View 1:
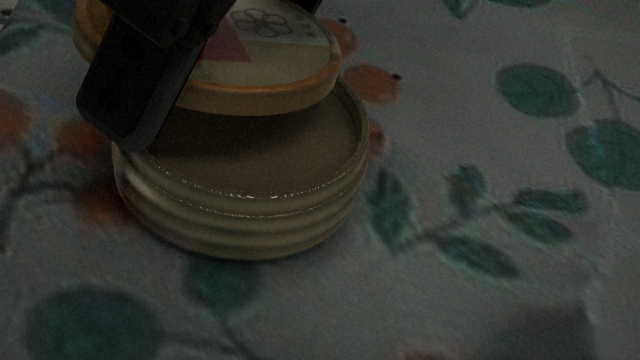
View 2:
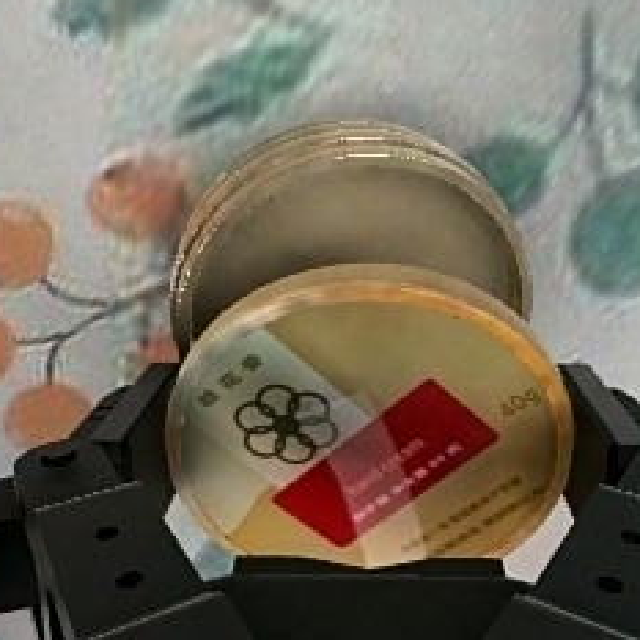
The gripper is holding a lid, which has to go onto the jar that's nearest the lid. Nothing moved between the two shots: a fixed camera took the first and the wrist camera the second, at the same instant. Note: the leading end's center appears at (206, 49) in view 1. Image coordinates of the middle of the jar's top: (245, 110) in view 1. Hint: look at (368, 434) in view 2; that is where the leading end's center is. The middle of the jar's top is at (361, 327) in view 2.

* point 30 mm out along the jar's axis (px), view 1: (258, 23)
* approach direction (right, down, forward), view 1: [-0.16, 0.73, 0.66]
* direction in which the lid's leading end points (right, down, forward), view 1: [-0.22, 0.84, 0.50]
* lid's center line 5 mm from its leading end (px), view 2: (368, 452)
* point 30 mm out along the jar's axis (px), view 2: (397, 424)
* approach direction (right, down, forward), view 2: [-0.18, -0.43, 0.88]
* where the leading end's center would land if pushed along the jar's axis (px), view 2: (355, 391)
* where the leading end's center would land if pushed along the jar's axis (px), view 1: (201, 87)
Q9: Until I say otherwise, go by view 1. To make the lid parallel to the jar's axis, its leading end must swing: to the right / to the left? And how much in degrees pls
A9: 4° right
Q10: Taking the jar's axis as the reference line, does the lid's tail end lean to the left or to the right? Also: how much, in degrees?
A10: 4° right
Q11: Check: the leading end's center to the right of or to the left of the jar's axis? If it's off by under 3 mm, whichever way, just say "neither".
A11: left
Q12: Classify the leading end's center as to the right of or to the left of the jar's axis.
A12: left
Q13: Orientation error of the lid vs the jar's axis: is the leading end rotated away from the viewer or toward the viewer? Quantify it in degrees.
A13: 11° toward
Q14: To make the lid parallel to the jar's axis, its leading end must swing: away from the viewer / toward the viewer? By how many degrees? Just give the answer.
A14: 11° away
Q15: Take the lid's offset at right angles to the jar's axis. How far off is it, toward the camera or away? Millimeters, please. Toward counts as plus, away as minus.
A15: -8.1 mm
